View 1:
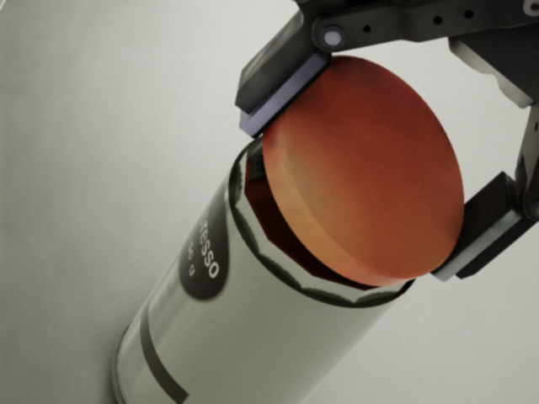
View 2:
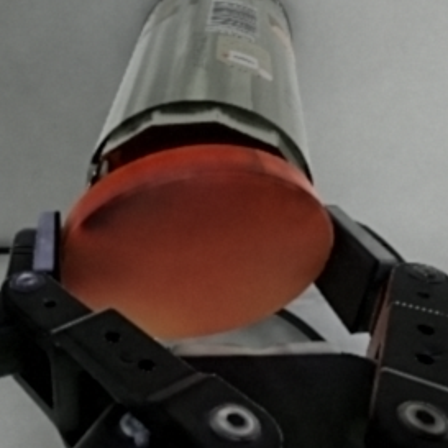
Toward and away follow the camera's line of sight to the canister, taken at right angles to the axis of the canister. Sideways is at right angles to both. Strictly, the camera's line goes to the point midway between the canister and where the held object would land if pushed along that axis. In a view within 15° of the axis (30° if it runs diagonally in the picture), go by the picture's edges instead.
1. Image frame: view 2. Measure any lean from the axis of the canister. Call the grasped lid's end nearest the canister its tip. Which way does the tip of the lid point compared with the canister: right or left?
Left
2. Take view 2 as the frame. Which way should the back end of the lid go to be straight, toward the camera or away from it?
Toward the camera, by 7°.
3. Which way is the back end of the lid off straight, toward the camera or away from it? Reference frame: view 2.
Away from the camera, by 7°.
